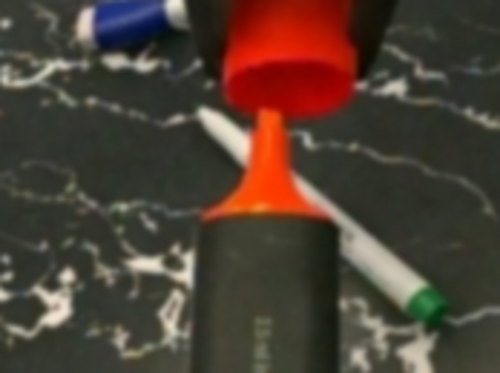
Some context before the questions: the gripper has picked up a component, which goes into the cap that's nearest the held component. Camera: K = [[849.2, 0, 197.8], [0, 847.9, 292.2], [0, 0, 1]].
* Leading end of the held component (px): (270, 109)
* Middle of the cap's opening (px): (289, 89)
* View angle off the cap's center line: 43°
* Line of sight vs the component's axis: 56°
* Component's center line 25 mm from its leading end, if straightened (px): (266, 205)
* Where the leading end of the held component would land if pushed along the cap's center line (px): (271, 89)
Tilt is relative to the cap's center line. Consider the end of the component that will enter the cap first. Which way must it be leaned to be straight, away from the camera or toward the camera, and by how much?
Away from the camera, 12°
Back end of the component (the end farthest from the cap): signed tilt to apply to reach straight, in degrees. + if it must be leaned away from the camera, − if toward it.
-12°
